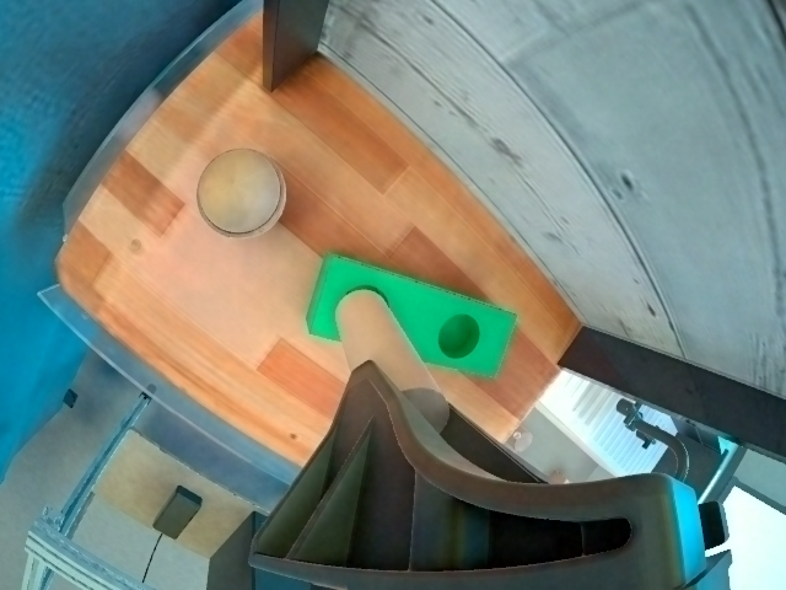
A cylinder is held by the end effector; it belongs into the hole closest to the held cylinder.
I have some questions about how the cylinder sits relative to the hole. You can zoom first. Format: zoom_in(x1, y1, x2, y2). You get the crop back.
zoom_in(290, 270, 430, 410)
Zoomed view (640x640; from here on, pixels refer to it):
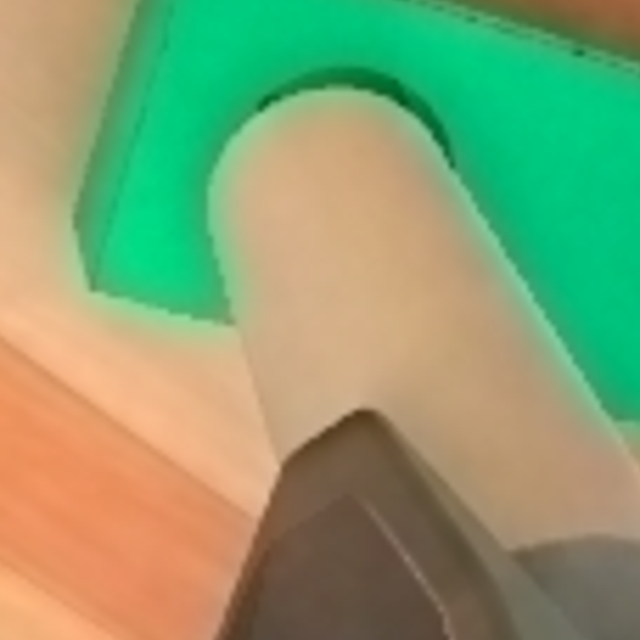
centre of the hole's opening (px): (341, 183)
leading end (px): (328, 202)
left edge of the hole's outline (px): (224, 190)
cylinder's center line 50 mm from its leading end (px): (425, 419)
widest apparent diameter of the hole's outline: 236 px
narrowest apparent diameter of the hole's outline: 225 px
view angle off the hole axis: 17 degrees
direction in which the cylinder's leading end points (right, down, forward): [-0.26, -0.37, 0.89]
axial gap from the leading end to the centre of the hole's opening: 11.5 mm
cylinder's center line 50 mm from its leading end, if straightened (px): (436, 321)
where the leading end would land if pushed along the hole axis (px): (310, 182)

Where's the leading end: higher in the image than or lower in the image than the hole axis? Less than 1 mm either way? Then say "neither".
neither

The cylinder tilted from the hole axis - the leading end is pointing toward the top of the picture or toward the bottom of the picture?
up

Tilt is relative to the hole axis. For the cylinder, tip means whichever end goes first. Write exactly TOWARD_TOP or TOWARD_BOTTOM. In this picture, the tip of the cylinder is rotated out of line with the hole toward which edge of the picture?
TOWARD_TOP

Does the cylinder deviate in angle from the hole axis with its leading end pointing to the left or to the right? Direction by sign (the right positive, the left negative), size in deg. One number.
1

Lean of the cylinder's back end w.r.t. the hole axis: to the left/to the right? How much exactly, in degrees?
left, 1 degree
